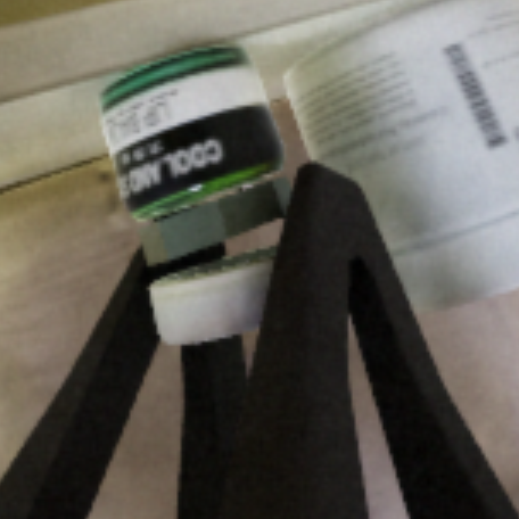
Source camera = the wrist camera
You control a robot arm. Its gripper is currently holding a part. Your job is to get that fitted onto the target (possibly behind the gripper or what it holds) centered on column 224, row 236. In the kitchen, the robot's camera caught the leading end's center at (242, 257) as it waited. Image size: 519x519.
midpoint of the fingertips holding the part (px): (256, 193)
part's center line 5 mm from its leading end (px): (249, 288)
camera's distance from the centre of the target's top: 12.4 cm
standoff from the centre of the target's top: 4.3 mm
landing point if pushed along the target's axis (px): (234, 233)
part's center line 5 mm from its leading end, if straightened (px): (252, 287)
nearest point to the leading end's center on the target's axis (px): (232, 261)
